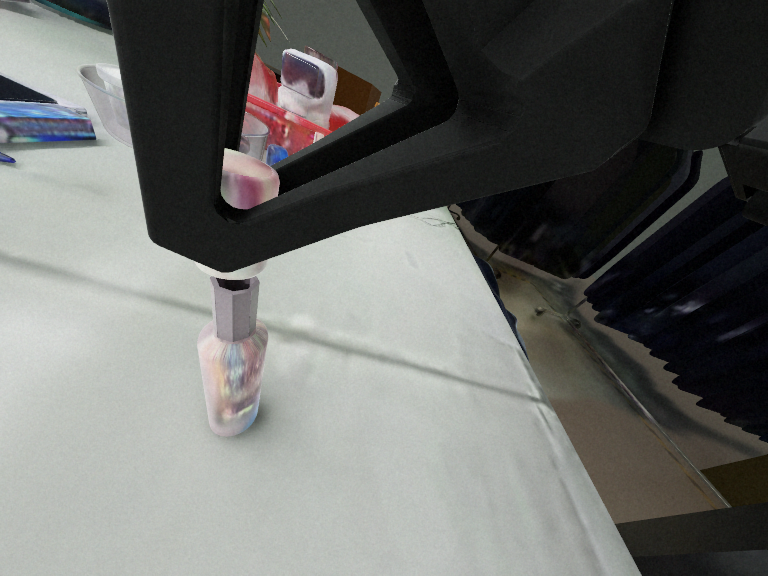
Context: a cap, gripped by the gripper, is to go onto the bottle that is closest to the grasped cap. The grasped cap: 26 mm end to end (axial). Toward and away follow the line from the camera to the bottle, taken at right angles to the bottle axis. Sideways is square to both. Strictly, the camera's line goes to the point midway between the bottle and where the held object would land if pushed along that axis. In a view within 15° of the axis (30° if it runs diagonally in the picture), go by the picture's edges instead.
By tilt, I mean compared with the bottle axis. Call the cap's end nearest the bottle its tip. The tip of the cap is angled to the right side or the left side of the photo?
It is angled to the left side.
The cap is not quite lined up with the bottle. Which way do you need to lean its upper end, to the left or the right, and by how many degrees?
To the left, 1.7°
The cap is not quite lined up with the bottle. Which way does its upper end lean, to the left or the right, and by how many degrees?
To the right, 1.7°
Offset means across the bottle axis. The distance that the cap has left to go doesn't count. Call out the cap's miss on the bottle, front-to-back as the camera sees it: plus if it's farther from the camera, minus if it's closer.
-3.0 mm
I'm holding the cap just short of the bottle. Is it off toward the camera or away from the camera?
It's off toward the camera.
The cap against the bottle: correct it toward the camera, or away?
away
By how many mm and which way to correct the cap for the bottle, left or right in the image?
0.8 mm right
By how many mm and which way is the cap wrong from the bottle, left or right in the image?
0.8 mm left
